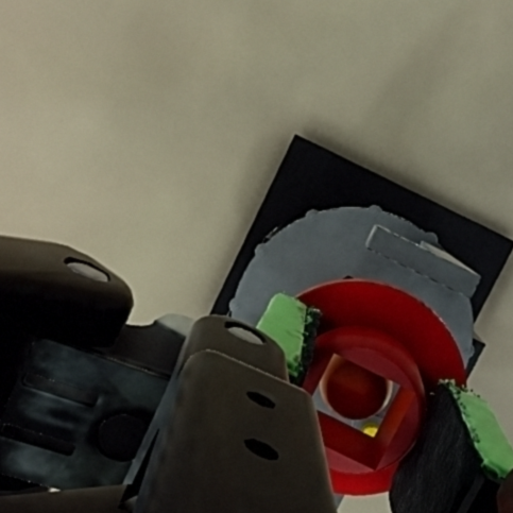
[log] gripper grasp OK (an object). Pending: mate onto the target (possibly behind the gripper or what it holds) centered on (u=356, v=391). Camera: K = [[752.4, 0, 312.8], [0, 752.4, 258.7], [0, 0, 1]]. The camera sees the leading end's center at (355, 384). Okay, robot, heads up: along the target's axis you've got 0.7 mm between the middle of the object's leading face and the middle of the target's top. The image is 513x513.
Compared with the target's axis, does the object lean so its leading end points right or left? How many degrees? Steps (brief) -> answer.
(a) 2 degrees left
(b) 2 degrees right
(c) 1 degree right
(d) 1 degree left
Leading end at (355, 384)
10 mm back along its center line: (355, 401)
If it were straight, that would be at (356, 400)
The difference has a component of 1.7 px left
At about 5.79 px/mm, that's 1.7 / 5.79 = 0.3 mm
Its back end leans asin(0.3 / 10) = 2° that way, so its leading end points right
Answer: b
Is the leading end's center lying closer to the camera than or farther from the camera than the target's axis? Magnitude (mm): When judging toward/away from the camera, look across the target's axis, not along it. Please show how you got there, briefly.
Leading end at (355, 384), target at (356, 391)
Gap along the axis ≈ 0.7 mm
Pushed straight on, it lands at (355, 383)
Its miss has a component of 7.9 px closer to the camera
Scale that way ≈ 5.22 px/mm
Offset = 7.9 / 5.22 = 1.5 mm
Answer: closer, 1.5 mm
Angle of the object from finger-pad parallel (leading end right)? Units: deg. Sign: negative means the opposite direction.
0
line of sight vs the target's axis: 16 degrees
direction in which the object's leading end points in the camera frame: [0.06, -0.12, 0.99]
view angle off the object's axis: 17 degrees
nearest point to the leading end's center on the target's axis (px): (356, 392)
